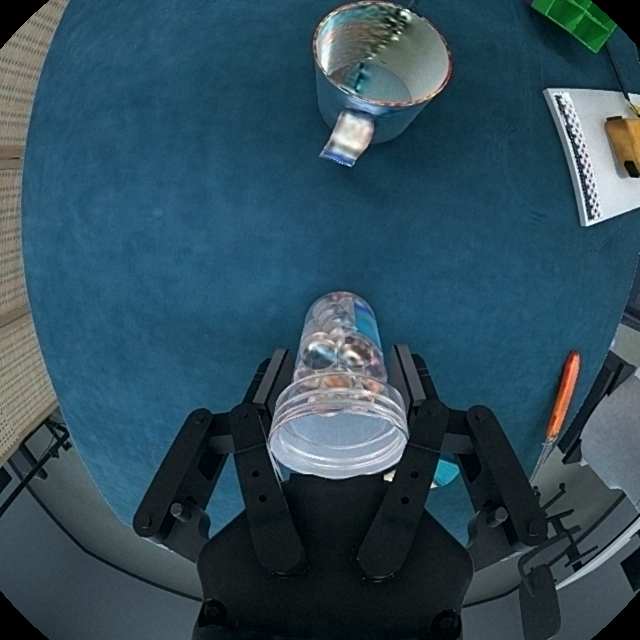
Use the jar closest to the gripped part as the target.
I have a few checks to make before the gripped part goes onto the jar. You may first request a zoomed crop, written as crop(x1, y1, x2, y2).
crop(240, 310, 470, 540)
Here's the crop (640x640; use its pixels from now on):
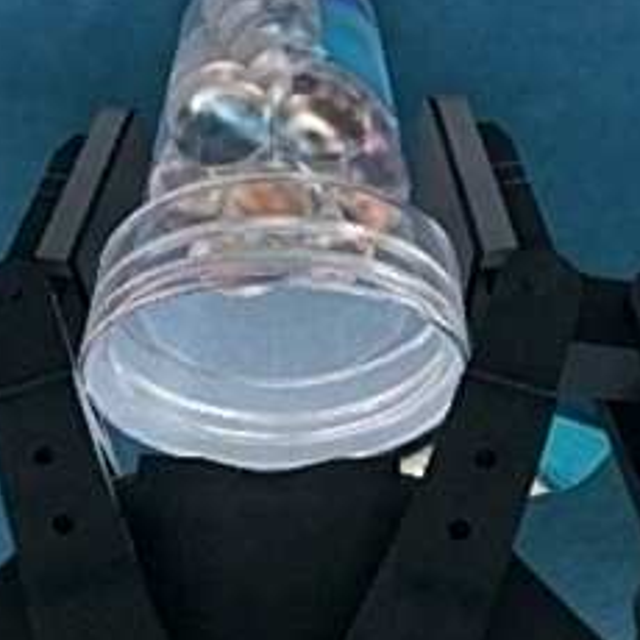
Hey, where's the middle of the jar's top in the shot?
(274, 287)
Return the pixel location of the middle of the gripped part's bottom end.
(278, 293)
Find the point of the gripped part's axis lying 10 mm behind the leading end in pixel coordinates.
(278, 348)
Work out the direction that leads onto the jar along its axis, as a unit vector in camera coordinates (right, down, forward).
[0.04, -0.36, 0.93]
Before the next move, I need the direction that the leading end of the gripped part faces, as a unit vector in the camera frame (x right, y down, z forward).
[0.05, -0.58, 0.81]
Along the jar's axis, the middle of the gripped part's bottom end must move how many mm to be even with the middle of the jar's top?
7.1 mm
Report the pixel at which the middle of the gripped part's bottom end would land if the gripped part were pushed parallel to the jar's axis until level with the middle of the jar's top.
(278, 265)
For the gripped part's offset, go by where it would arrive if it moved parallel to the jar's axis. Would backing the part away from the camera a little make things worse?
No
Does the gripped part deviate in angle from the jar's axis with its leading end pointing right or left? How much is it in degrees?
1° right
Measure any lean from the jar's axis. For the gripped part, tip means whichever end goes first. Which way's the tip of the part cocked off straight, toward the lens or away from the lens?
Toward
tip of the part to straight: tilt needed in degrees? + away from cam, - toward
+14°
